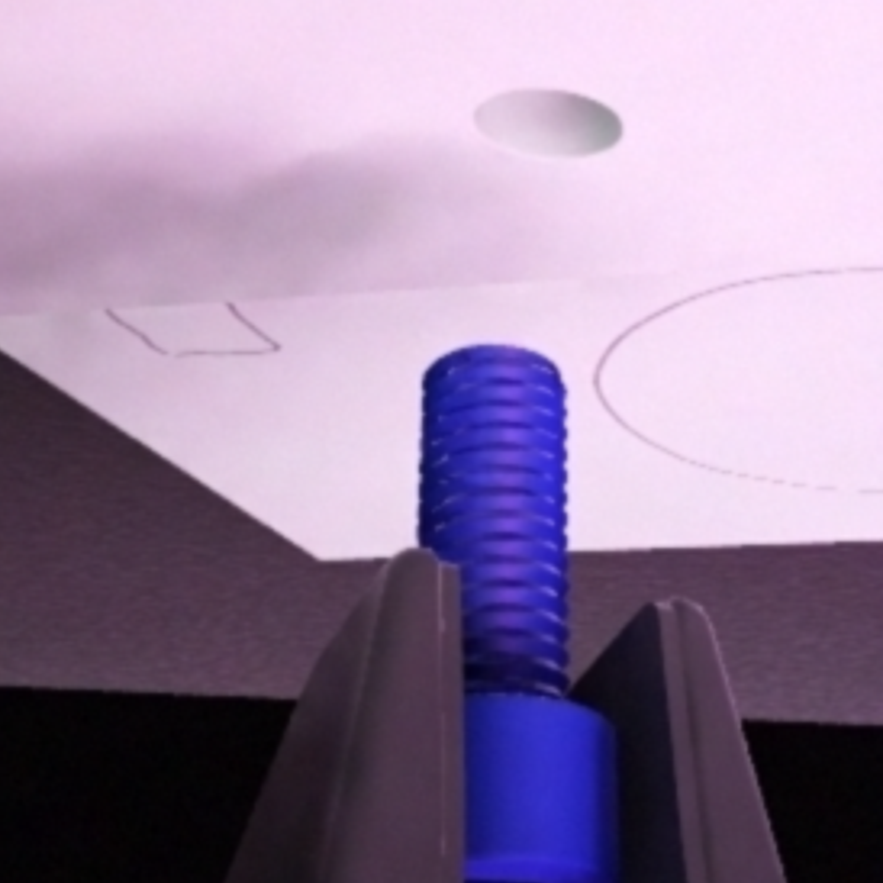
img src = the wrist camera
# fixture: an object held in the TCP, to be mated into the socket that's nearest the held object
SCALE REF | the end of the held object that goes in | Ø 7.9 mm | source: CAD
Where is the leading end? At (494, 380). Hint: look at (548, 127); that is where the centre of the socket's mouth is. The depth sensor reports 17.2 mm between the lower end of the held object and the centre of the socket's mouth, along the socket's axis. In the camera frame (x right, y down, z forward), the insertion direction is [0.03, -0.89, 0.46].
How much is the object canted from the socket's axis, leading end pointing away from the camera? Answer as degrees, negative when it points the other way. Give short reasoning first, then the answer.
If it were straight, the object would be seen about 70° from end-on
It's seen about 60° from end-on
Its back end leans 70 - 60 = 10° nearer to the camera, so its leading end points further from the camera
Answer: 10
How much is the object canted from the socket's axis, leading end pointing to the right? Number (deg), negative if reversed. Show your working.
Leading end at (494, 380)
20 mm back along its center line: (489, 737)
If it were straight, that would be at (458, 753)
The difference has a component of 29.8 px to the right
At about 20.24 px/mm, that's 29.8 / 20.24 = 1.5 mm
Its back end leans asin(1.5 / 20) = 4° that way, so its leading end points to the left
Answer: -4
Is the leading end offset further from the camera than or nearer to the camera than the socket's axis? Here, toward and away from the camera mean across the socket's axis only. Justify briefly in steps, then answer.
Leading end at (494, 380), socket at (548, 127)
Gap along the axis ≈ 17.2 mm
Pushed straight in, it lands at (521, 107)
Its miss has a component of 16.7 px nearer to the camera
Scale that way ≈ 7.87 px/mm
Offset = 16.7 / 7.87 = 2.1 mm
Answer: nearer
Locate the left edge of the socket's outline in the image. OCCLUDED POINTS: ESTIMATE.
(474, 120)
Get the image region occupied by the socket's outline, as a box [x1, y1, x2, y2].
[476, 91, 620, 160]
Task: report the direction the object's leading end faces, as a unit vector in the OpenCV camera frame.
[-0.07, -0.81, 0.59]
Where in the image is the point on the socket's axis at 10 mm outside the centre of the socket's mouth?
(534, 279)
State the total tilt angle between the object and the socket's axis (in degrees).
10
